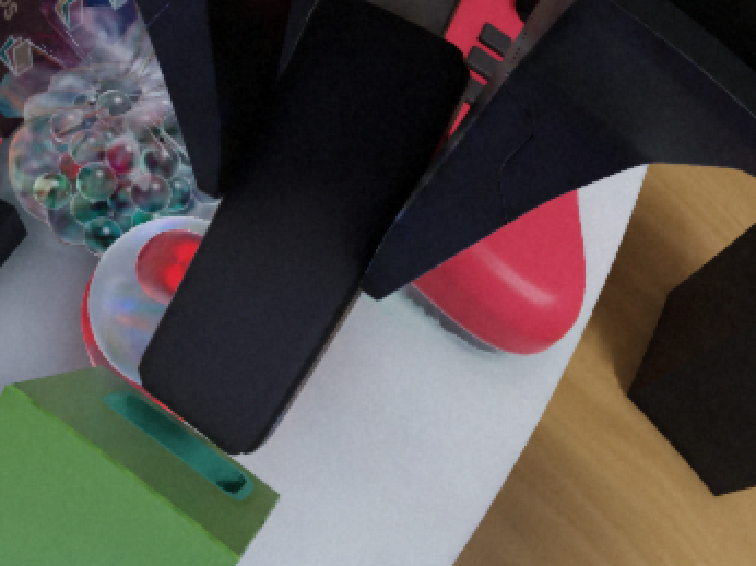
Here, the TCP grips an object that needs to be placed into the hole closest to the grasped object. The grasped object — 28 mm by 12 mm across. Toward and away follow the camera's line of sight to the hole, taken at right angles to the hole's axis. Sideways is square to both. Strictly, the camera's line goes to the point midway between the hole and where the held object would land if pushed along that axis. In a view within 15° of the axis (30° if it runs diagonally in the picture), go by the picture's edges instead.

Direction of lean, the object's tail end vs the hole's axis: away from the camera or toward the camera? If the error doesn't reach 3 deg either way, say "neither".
Toward
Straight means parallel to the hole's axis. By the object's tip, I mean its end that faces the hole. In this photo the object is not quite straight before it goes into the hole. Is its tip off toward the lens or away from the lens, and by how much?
Away from the lens, 7°
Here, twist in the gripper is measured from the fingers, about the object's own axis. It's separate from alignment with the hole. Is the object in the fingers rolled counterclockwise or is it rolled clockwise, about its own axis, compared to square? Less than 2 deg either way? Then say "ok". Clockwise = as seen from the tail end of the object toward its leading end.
Clockwise
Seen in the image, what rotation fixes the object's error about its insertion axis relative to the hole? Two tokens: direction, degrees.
anticlockwise 5
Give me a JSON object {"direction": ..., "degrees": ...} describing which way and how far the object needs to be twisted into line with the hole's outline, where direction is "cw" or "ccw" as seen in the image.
{"direction": "ccw", "degrees": 5}
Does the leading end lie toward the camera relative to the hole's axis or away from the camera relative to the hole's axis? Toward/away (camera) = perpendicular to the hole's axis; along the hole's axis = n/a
Toward
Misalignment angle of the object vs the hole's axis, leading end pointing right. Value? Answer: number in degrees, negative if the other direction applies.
1
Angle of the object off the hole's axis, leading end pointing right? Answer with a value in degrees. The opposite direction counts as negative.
1
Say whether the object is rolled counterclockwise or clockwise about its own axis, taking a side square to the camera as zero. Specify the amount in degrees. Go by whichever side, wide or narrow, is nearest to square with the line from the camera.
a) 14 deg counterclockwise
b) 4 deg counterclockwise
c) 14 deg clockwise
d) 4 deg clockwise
c
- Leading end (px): [193, 418]
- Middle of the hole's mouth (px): [180, 441]
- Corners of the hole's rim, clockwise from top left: [106, 403], [133, 394], [249, 479], [233, 497]
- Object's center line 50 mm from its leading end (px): [323, 186]
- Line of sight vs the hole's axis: 72 deg
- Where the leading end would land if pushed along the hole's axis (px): [171, 453]
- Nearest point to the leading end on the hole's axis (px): [201, 408]
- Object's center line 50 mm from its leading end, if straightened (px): [328, 190]
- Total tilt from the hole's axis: 7 deg
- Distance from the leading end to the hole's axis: 9 mm
